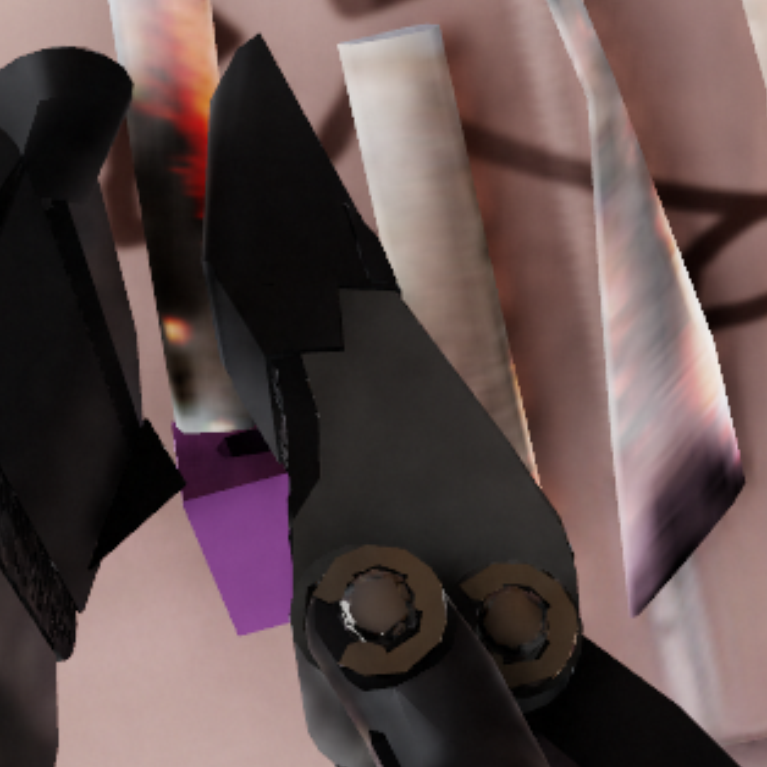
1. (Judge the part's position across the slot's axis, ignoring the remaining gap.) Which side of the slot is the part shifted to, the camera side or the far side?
The far side, 2 mm.
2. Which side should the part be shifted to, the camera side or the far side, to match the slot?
The camera side, 2 mm.
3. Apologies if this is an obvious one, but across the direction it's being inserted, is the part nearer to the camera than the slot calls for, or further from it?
further
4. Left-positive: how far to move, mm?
-4 mm
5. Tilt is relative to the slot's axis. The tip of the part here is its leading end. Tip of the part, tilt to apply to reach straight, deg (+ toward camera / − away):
-3°
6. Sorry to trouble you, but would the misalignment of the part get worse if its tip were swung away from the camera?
No
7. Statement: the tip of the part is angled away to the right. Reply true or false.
false
